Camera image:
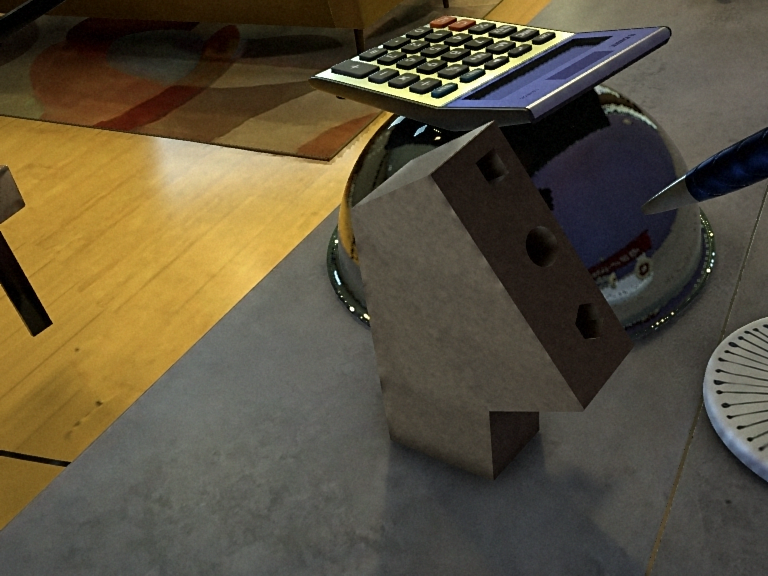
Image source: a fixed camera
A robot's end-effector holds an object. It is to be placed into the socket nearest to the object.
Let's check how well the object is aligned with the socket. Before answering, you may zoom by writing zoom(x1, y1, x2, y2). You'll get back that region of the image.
zoom(458, 90, 768, 400)
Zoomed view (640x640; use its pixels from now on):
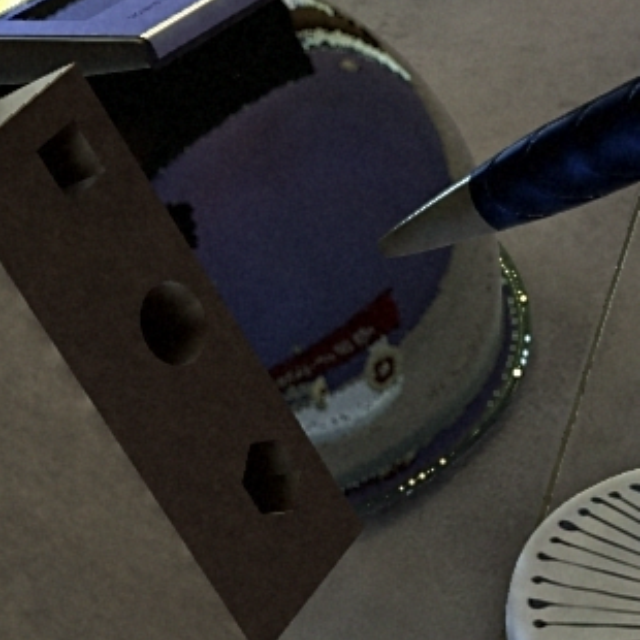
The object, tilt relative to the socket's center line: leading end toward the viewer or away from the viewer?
toward
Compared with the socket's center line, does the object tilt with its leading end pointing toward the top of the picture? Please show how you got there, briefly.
Leading end at (385,247)
30 mm back along its center line: (602,147)
If it were straight, that would be at (604,189)
The difference has a component of 41.8 px toward the top of the picture
At about 9.02 px/mm, that's 41.8 / 9.02 = 4.6 mm
Its tail end leans asin(4.6 / 30) = 9° that way, so its leading end points toward the bottom of the picture
So: no
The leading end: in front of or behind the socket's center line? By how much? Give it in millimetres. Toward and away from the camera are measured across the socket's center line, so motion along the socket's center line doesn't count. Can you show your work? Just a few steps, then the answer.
Leading end at (385,247), socket at (174,323)
Gap along the axis ≈ 33.1 mm
Pushed straight in, it lands at (199,297)
Its miss has a component of 31.1 px away from the viewer
Scale that way ≈ 5.08 px/mm
Offset = 31.1 / 5.08 = 6.1 mm
So: behind, 6.1 mm
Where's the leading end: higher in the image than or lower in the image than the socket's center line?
higher
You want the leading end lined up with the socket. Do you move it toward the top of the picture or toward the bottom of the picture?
down
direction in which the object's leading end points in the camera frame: [-0.54, 0.30, 0.79]
